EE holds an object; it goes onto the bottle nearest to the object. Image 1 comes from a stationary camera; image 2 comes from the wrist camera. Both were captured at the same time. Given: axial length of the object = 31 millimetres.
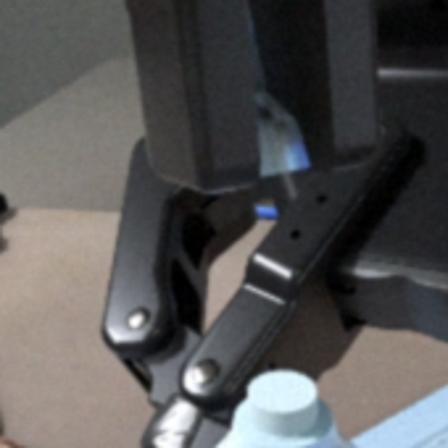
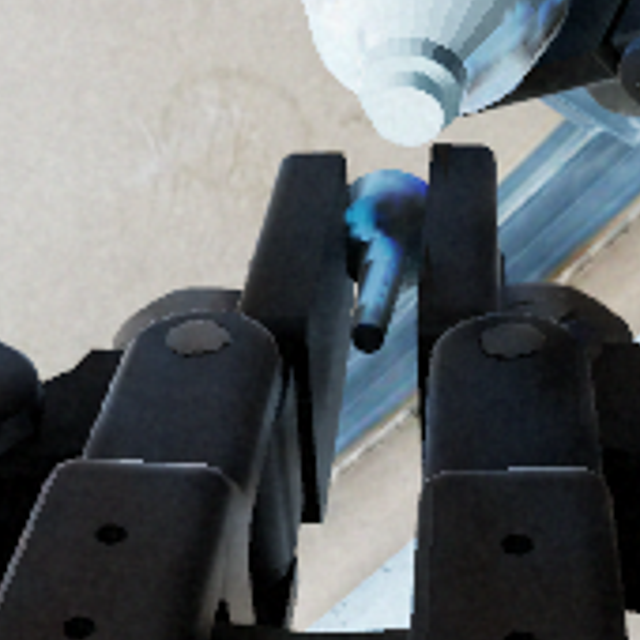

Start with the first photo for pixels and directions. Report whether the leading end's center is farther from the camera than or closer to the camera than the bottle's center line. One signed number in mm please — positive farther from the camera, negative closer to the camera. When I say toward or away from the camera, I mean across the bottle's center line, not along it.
5.4
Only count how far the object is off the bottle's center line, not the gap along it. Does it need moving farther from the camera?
No.
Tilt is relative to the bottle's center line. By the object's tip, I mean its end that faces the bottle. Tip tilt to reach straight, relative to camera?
21° away from the camera.
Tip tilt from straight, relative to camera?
21° toward the camera.
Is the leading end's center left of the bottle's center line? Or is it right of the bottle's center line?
Left
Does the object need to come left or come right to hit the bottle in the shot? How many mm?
Right, 1.3 mm
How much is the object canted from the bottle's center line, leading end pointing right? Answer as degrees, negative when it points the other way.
7
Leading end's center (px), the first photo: [259, 177]
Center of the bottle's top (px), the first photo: [281, 390]
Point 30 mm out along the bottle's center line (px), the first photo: [270, 178]
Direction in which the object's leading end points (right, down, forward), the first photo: [0.20, 0.98, 0.09]
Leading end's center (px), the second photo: [390, 227]
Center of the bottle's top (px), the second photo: [407, 117]
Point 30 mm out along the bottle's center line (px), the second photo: [382, 275]
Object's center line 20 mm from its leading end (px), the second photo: [374, 289]
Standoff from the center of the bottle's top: 28.2 mm
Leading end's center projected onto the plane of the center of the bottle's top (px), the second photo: [413, 81]
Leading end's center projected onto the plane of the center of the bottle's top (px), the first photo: [270, 367]
